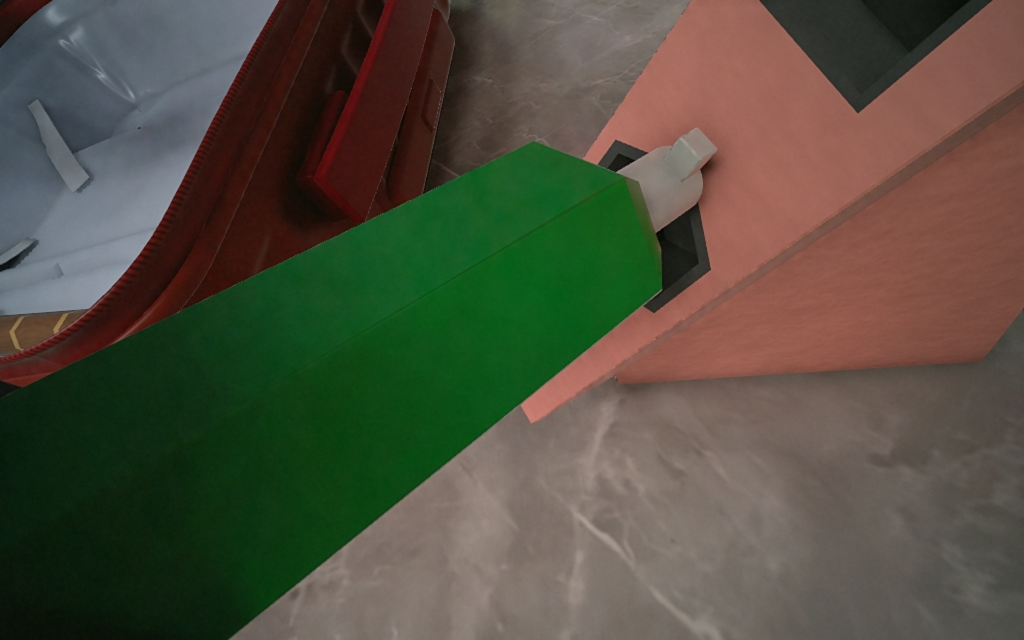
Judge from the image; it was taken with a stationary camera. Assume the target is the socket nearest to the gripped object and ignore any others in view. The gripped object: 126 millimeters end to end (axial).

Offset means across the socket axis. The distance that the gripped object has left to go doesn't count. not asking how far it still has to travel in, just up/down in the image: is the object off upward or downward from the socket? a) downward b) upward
b
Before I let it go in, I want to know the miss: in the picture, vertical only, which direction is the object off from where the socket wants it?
Up
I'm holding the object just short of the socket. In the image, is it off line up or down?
up
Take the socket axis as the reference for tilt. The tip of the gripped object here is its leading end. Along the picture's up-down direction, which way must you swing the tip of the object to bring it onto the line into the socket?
Downward
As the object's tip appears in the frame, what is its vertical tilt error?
Tip tilted up
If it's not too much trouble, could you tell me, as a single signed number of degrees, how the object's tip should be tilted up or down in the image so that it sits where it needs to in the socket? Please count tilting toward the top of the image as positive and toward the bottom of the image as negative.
-9°
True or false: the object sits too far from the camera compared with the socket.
False
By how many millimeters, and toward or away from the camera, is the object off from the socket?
17.6 mm toward the camera.
